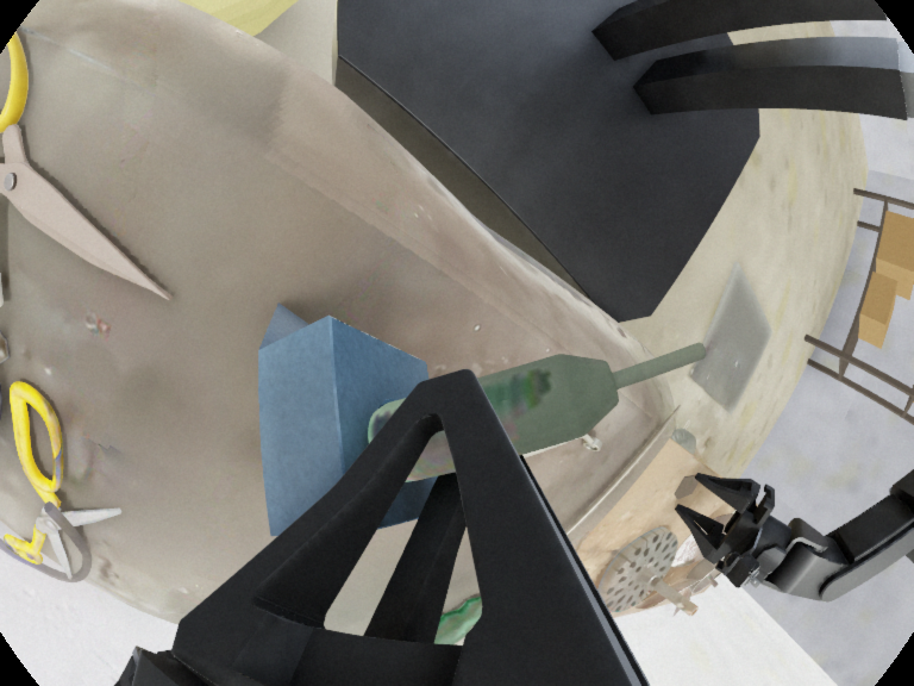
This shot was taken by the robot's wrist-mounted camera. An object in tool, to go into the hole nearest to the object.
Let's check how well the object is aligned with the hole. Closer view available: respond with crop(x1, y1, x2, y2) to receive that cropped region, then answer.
crop(250, 246, 690, 686)
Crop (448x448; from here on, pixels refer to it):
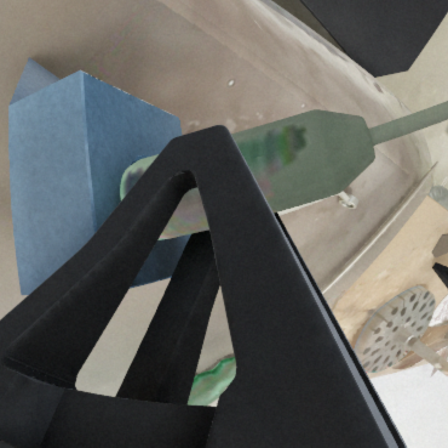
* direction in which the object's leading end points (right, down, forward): [-0.90, 0.31, 0.30]

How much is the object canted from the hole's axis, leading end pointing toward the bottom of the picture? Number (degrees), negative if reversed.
0
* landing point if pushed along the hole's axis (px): (136, 203)
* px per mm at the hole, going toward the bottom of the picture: 3.4
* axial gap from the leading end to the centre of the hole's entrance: 1.7 mm
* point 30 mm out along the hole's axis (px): (250, 172)
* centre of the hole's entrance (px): (153, 197)

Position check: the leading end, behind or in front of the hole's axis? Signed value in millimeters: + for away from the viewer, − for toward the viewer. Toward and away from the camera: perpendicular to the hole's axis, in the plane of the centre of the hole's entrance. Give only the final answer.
-9.3
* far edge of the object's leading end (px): (159, 197)
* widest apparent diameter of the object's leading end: 78 px
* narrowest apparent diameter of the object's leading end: 41 px
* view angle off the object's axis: 58°
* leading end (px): (141, 201)
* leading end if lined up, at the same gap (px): (158, 196)
